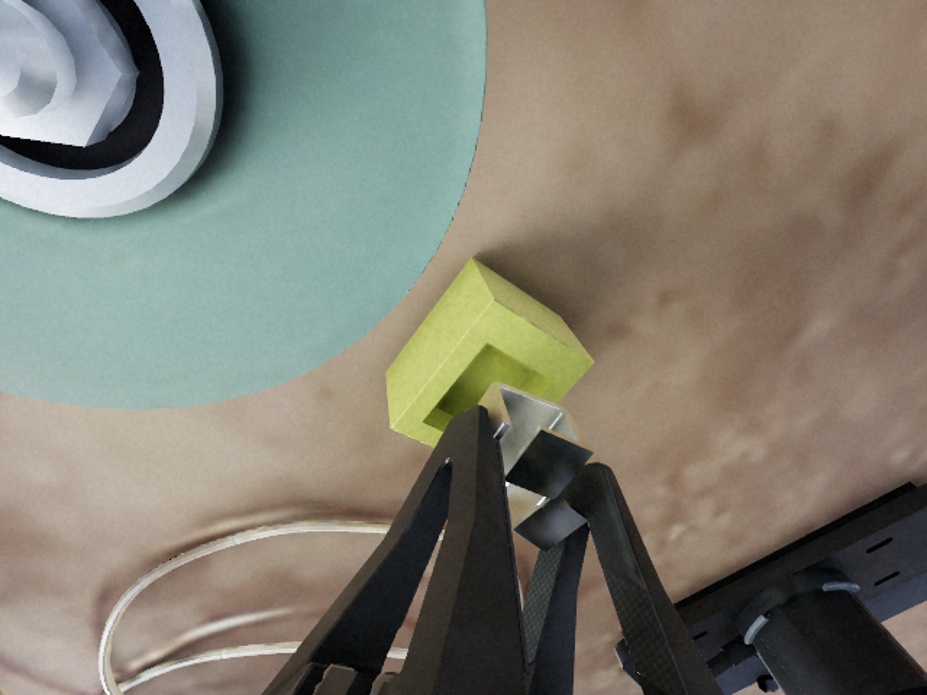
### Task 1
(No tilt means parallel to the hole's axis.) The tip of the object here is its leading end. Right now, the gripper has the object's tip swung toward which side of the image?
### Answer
Right
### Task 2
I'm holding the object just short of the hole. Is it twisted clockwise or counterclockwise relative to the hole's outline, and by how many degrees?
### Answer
Counterclockwise, 8 degrees.
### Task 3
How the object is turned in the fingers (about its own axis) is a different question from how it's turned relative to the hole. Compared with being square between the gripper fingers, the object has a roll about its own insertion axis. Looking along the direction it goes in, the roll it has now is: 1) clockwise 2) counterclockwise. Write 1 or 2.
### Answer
2
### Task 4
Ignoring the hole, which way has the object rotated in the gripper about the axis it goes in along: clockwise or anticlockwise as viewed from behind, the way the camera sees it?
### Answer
anticlockwise
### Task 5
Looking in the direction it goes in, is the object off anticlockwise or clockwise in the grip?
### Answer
anticlockwise
